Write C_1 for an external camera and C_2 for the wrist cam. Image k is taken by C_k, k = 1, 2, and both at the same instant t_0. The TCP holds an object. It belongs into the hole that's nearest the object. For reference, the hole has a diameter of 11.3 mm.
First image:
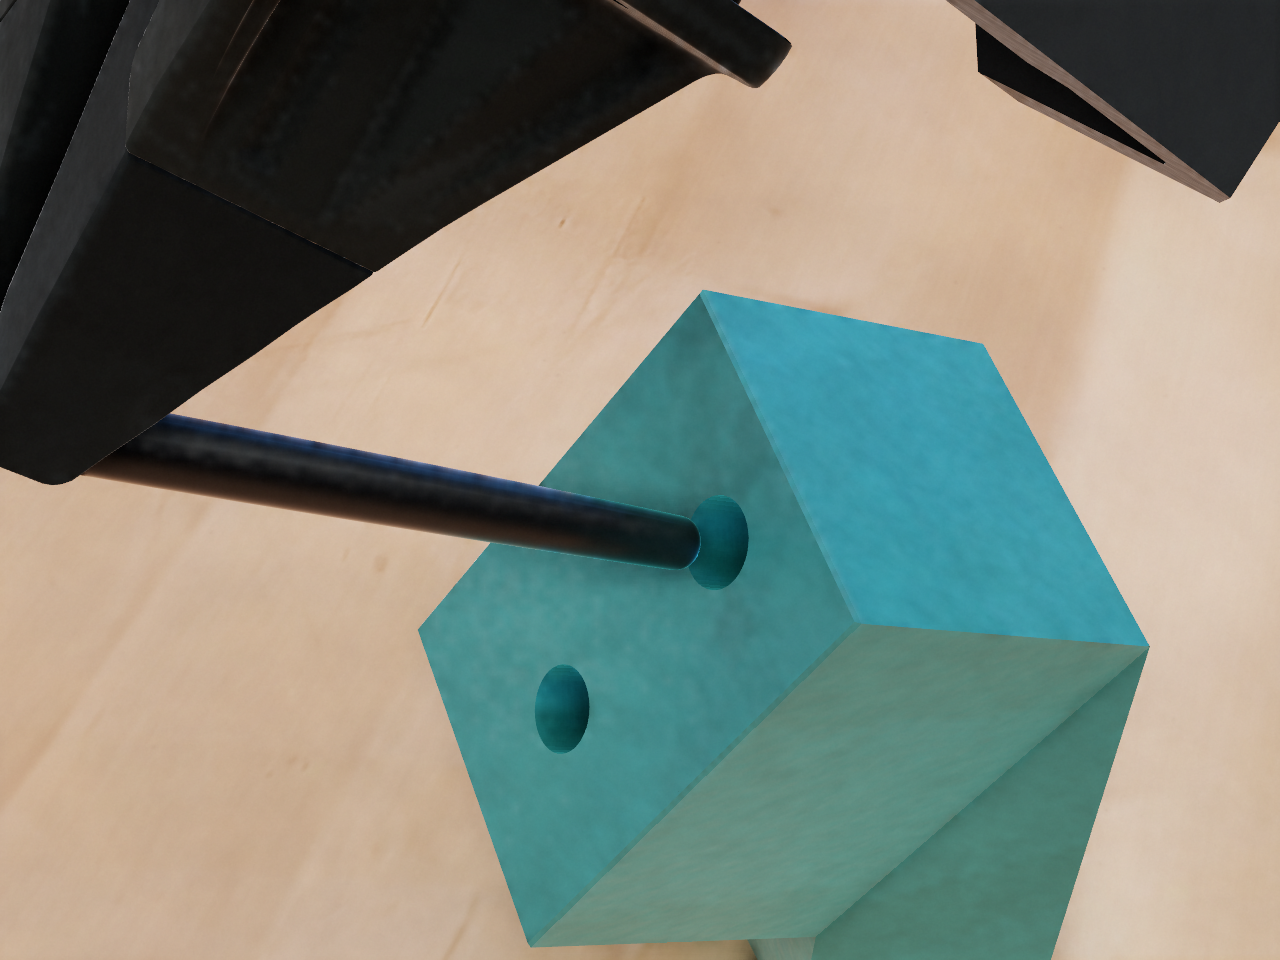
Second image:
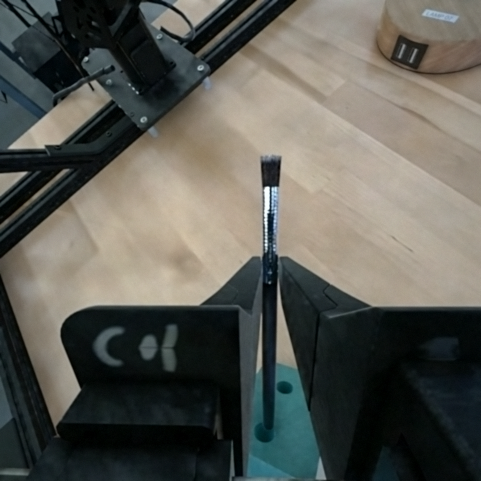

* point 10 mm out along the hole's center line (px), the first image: (651, 535)
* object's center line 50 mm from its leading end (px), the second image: (269, 343)
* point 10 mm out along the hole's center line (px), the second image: (264, 415)
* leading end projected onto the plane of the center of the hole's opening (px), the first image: (700, 546)
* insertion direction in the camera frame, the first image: [0.77, 0.09, 0.63]
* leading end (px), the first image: (688, 544)
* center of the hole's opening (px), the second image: (264, 432)

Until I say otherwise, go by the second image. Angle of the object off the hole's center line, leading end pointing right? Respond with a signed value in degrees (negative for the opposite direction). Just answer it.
0

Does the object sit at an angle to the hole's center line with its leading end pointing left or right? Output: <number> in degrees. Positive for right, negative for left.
0
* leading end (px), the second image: (268, 426)
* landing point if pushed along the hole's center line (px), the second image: (268, 429)

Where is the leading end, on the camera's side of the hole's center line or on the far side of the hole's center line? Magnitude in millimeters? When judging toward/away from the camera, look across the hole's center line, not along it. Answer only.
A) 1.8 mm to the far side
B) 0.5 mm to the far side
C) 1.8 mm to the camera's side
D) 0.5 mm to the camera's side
A

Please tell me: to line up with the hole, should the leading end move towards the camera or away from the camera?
towards
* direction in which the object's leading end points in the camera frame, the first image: [0.74, 0.15, 0.65]
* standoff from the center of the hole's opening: 2.0 mm
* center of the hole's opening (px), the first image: (716, 542)

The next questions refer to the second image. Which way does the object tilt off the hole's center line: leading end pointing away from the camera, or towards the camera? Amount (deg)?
away, 4°

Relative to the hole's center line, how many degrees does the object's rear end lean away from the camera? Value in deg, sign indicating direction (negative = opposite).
-4
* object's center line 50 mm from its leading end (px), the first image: (341, 483)
